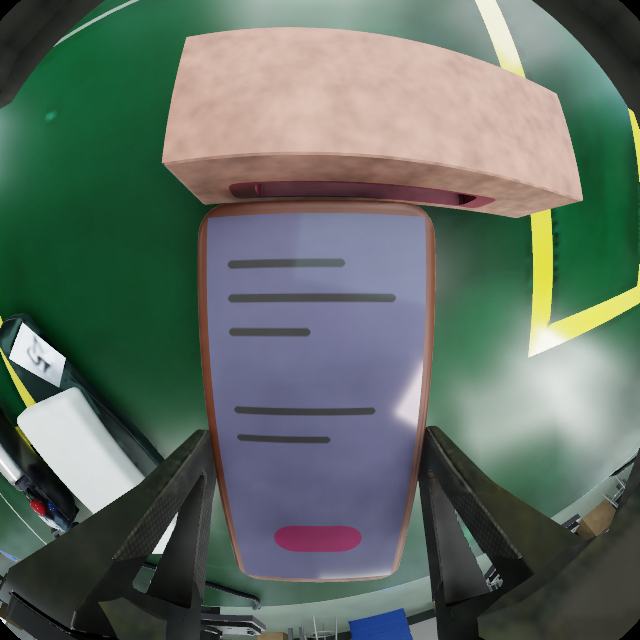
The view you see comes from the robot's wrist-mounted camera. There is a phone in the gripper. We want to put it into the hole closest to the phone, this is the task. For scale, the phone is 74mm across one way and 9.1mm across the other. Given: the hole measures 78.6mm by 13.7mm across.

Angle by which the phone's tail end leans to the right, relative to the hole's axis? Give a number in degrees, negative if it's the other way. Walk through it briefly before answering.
Leading end at [316, 201]
50 mm back along its center line: [316, 361]
If it were straight, that would be at [319, 362]
The difference has a component of 3.4 px to the left
At about 3.19 px/mm, that's 3.4 / 3.19 = 1.1 mm
Its tail end leans asin(1.1 / 50) = 1° that way, so its leading end points to the right
=> -1
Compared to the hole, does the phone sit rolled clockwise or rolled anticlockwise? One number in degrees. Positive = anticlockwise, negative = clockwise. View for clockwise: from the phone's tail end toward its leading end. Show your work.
Across its leading end, its midline runs from [216, 205] to [416, 204]
Matched to the hole, that would run from [213, 203] to [413, 207]
So it's rolled about 6° anticlockwise
=> 6
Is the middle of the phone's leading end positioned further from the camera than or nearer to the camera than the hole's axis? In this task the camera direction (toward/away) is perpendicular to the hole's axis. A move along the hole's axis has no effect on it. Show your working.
Leading end at [316, 201], hole at [373, 191]
Gap along the axis ≈ 5.9 mm
Pushed straight in, it lands at [315, 183]
Its miss has a component of 9.2 px nearer to the camera
Scale that way ≈ 0.98 px/mm
Offset = 9.2 / 0.98 = 9.4 mm
=> nearer
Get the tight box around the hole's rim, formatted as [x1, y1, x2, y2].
[253, 183, 480, 205]
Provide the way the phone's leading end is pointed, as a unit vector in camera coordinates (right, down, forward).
[0.00, -0.99, -0.11]
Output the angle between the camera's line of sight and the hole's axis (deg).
72 degrees
